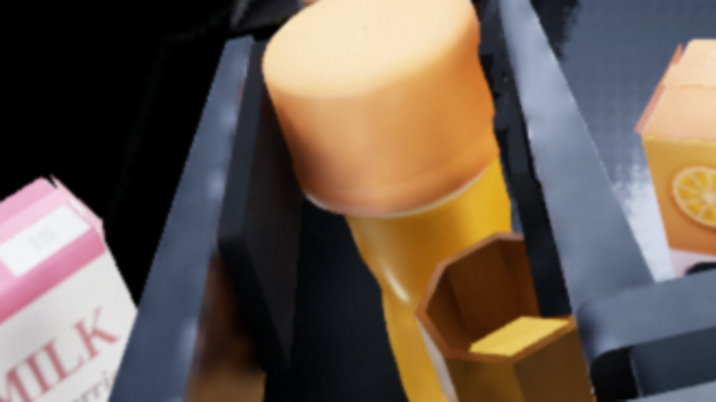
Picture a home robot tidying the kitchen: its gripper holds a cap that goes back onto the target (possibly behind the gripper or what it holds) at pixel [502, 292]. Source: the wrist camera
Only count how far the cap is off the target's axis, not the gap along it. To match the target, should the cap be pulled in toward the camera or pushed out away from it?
Pulled in
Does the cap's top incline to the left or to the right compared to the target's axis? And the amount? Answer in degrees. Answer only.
0 deg
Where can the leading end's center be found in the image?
[402, 143]
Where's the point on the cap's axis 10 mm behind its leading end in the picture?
[383, 83]
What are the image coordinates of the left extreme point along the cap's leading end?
[297, 178]
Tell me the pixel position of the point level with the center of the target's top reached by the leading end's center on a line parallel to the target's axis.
[441, 259]
